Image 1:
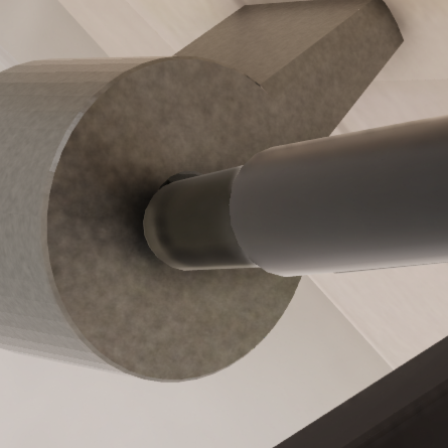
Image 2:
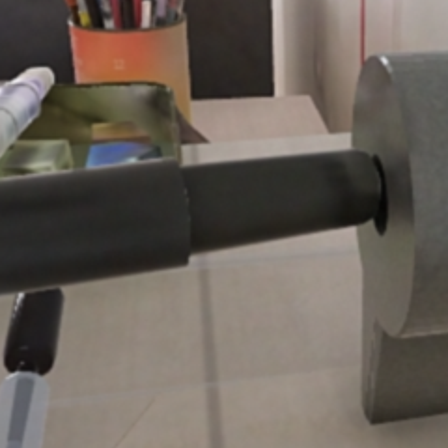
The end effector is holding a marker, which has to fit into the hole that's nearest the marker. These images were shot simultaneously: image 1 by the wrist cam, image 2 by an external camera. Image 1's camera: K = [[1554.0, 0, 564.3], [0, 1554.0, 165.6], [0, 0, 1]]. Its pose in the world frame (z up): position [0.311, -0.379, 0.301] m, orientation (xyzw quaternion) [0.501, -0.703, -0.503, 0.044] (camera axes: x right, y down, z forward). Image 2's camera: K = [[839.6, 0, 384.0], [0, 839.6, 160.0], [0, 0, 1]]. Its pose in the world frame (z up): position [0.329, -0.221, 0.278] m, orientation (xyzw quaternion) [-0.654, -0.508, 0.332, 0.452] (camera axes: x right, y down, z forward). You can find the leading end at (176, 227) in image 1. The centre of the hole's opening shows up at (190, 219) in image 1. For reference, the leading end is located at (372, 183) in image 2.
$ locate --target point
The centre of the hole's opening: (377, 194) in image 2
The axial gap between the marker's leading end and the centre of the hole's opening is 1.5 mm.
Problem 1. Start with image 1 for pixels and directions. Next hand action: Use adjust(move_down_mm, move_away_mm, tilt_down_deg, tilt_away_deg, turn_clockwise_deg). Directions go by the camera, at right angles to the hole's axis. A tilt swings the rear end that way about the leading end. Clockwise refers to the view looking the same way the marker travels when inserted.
adjust(-1.3, 3.3, 6, 11, 0)
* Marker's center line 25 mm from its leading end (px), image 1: (260, 215)
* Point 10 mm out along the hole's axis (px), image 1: (233, 223)
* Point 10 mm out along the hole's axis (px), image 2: (319, 199)
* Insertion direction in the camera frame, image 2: [0.97, -0.06, 0.22]
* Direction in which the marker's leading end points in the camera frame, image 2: [0.90, -0.12, 0.42]
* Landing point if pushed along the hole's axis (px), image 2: (380, 183)
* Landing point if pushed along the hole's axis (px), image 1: (170, 226)
